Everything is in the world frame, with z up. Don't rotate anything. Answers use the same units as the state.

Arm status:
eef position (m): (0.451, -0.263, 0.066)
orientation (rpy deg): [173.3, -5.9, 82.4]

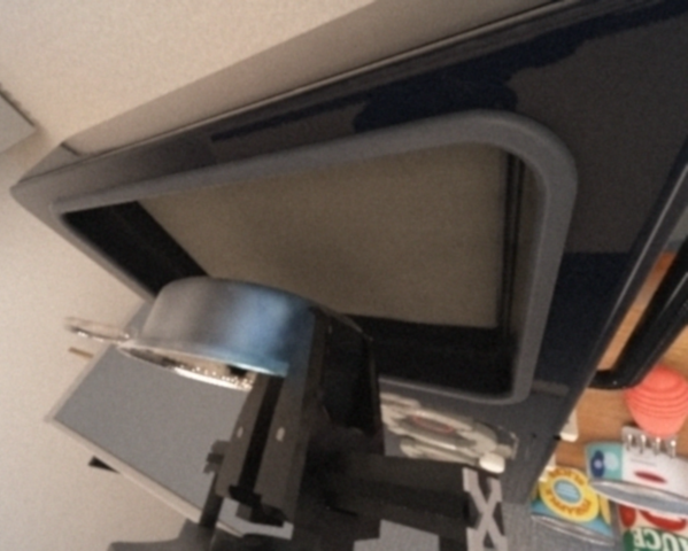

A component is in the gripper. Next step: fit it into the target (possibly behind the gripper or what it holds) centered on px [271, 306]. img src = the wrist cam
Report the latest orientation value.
[173.3, -5.9, 82.4]
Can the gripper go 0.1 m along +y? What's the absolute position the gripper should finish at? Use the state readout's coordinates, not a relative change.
(0.451, -0.163, 0.066)
